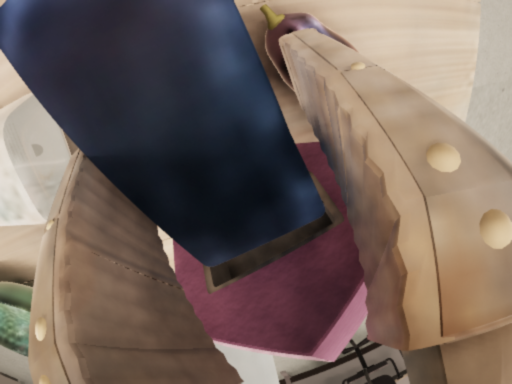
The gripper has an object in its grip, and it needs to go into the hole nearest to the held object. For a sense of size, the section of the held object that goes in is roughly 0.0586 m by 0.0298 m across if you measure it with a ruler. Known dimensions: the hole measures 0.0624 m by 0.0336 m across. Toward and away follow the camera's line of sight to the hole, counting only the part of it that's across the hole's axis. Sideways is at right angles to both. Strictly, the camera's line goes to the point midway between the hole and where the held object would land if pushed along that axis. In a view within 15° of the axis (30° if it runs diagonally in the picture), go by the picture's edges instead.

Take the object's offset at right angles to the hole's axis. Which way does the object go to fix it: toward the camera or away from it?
Toward the camera, 1.7 mm.
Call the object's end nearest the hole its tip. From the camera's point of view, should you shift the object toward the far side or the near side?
The near side
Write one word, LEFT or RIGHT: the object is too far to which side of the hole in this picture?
RIGHT
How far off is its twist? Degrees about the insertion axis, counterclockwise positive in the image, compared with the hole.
-2
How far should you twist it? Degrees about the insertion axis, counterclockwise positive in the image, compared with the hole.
+2
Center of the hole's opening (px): [262, 230]
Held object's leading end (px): [259, 221]
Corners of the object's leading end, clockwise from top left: [205, 223], [302, 175], [326, 216], [210, 269]
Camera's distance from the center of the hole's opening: 12.5 cm
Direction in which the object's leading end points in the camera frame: [0.40, 0.64, 0.65]
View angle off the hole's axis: 42°
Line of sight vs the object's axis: 44°
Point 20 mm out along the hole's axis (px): [240, 206]
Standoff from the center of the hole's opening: 4.1 mm
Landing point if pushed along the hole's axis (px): [263, 225]
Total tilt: 4°
